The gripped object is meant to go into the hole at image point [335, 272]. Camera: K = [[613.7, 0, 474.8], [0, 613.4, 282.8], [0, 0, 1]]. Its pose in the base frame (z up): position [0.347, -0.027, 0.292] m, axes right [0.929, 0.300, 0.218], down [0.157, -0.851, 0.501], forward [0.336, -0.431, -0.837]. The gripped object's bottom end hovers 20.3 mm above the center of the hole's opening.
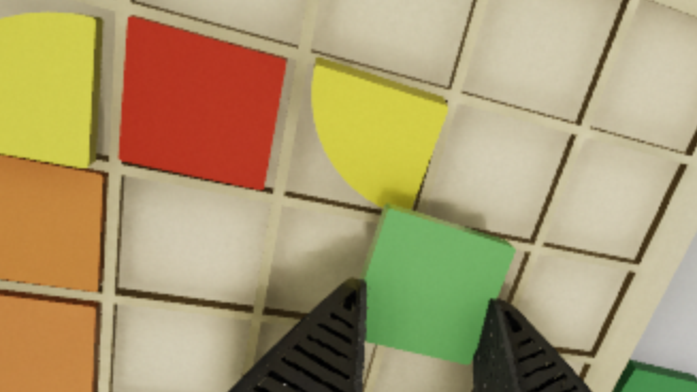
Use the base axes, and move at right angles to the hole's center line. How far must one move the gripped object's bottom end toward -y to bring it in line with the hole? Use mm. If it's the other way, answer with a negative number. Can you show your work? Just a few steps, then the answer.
Move to the right ≈ -18.6 mm, along [0.93, 0.37, 0.00]
Move away from the viewer ≈ 5.3 mm, along [0.37, -0.93, 0.00]
y: -18.6 × 0.37 + 5.3 × -0.93 = -11.8 mm
Answer: 11.8
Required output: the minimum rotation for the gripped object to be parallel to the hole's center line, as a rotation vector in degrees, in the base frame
[10, 0, 0]
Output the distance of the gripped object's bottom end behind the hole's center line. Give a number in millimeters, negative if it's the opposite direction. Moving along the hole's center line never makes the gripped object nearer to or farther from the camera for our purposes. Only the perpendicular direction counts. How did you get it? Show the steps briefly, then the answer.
Leading end at (427, 283), hole at (335, 272)
Gap along the axis ≈ 20.3 mm
Pushed straight in, it lands at (413, 238)
Its miss has a component of 20.6 px toward the viewer
Scale that way ≈ 3.88 px/mm
Offset = 20.6 / 3.88 = 5.3 mm
Answer: -5.3
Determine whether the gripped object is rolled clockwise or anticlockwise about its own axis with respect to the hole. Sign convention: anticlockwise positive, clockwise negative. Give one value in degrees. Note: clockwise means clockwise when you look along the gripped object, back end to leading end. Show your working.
Across its leading end, its midline runs from (405, 341) to (449, 222)
Matched to the hole, that would run from (412, 342) to (443, 220)
So it's rolled about 6° clockwise
Answer: -6
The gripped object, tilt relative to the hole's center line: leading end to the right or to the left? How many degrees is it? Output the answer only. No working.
left, 3°
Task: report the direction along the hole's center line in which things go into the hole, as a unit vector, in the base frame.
[0.00, 0.00, -1.00]
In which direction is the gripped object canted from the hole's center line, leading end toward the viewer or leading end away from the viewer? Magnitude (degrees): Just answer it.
away, 9°
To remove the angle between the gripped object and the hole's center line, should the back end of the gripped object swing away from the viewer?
yes
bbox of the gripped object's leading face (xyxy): [343, 201, 509, 355]
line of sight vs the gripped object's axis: 23°
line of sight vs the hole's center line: 29°
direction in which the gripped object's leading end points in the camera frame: [-0.26, -0.34, 0.90]
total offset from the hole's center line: 19.3 mm
